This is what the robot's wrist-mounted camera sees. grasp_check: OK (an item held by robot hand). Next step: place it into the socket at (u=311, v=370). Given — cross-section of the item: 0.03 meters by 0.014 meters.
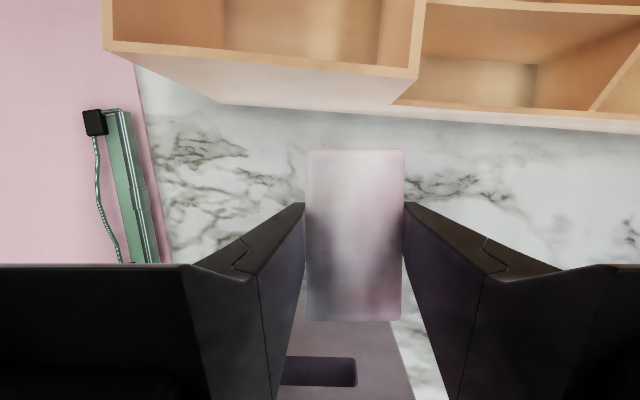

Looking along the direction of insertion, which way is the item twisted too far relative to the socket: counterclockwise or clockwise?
counterclockwise
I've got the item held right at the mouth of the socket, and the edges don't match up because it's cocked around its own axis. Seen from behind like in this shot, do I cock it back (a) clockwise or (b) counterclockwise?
a
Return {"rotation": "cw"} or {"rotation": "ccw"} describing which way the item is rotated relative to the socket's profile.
{"rotation": "ccw"}
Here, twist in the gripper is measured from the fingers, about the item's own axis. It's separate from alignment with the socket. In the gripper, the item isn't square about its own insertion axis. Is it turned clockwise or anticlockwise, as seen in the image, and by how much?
anticlockwise, 3°
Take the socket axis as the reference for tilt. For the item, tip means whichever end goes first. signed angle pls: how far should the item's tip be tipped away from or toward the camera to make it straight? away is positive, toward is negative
+2°
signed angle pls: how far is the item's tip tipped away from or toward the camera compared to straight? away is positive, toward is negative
-2°
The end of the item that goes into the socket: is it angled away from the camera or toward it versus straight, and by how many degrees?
Toward the camera, 2°
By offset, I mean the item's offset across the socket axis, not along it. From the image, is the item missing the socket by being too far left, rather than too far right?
No
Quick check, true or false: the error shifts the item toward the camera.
True
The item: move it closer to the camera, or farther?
Farther
